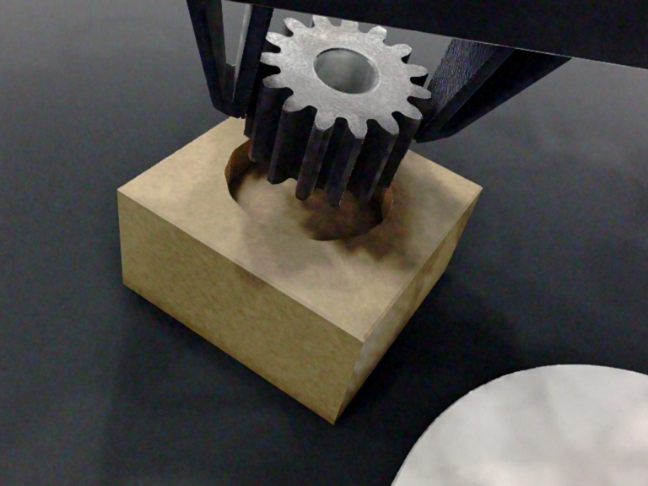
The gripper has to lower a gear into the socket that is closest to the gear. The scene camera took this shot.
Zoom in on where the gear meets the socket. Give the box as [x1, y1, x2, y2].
[130, 0, 460, 330]
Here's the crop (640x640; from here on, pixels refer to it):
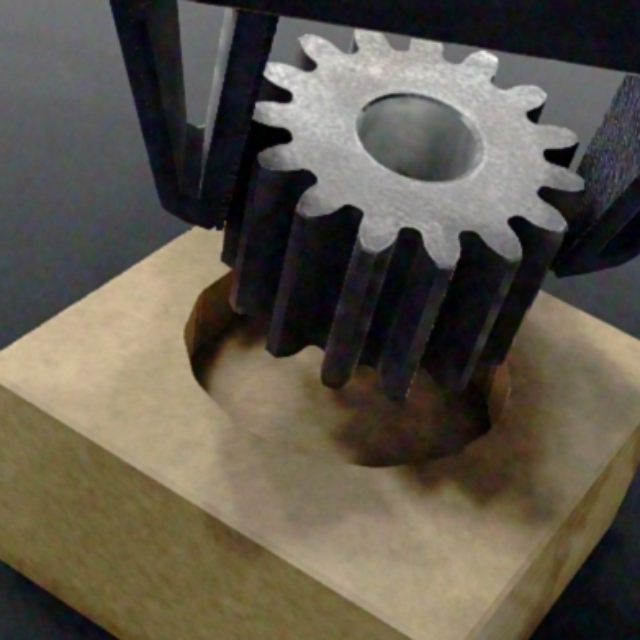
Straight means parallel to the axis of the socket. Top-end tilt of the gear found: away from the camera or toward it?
The top end is tilted 10° toward the camera.
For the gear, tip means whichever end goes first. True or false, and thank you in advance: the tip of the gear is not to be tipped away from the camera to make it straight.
True
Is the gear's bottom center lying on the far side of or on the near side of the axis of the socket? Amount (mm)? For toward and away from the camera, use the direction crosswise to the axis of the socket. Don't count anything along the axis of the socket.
Far side, 8.6 mm
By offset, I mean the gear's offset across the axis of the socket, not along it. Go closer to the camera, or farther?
Closer.
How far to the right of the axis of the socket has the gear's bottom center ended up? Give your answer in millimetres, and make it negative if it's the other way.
+1.3
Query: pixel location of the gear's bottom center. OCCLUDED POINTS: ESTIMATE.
(375, 277)
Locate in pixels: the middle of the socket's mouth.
(350, 349)
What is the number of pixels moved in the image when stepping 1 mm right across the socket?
7.4
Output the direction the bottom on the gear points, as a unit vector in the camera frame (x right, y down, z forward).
[-0.21, 0.55, 0.81]
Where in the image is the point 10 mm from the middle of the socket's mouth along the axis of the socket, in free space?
(362, 290)
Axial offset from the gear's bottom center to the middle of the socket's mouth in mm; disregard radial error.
6.2 mm
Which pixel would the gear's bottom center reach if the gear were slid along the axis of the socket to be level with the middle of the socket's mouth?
(367, 313)
